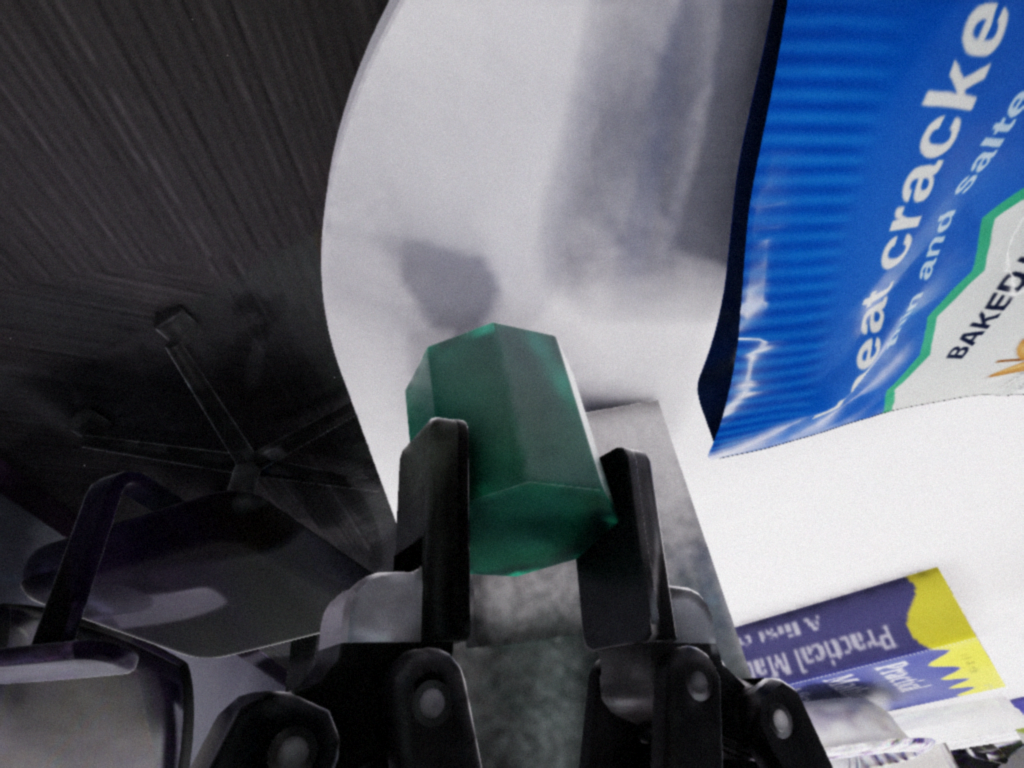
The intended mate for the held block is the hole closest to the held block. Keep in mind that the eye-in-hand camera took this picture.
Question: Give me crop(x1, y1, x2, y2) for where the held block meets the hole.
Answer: crop(320, 320, 730, 730)
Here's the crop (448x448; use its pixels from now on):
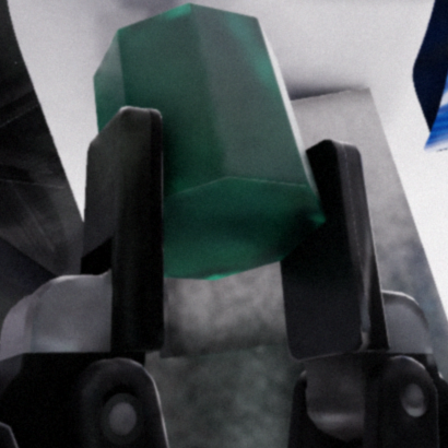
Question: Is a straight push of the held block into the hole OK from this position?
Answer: No. Tilt the held block's rear end 12 degrees right, pivoting on its leading end. Twist it 3 degrees clockwise, as seen from its rear end. Move the held block 4.6 mm left and 2.3 mm towards the camera. Then slide it straight in.
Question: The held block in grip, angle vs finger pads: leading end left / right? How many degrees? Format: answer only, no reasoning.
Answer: right, 46 degrees
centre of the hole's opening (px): (230, 261)
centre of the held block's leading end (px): (230, 184)
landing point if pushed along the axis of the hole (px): (245, 248)
